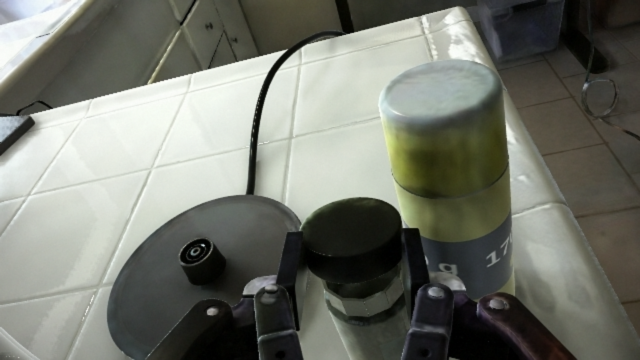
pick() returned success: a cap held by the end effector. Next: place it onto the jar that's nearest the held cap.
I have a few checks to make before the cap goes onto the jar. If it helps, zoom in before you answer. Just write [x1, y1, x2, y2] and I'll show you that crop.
[280, 170, 440, 330]
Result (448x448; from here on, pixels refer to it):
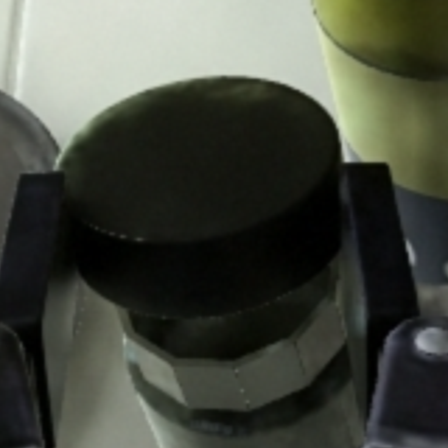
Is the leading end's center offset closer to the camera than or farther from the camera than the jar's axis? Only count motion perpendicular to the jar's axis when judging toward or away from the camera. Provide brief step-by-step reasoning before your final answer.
Leading end at (209, 226), jar at (225, 270)
Gap along the axis ≈ 13.0 mm
Pushed straight on, it lands at (227, 279)
Its miss has a component of 8.9 px closer to the camera
Scale that way ≈ 4.72 px/mm
Offset = 8.9 / 4.72 = 1.9 mm
So: closer
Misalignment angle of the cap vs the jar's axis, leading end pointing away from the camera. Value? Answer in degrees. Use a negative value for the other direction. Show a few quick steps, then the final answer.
Leading end at (209, 226)
10 mm back along its center line: (198, 175)
If it were straight, that would be at (195, 183)
The difference has a component of 7.6 px farther from the camera
At about 4.66 px/mm, that's 7.6 / 4.66 = 1.6 mm
Its rear end leans asin(1.6 / 10) = 9° that way, so its leading end points closer to the camera
So: -9
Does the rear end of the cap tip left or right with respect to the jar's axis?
right
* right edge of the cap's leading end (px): (347, 190)
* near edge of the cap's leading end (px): (242, 316)
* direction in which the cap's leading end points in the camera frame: [0.21, 0.85, 0.47]
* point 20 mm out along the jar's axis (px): (197, 187)
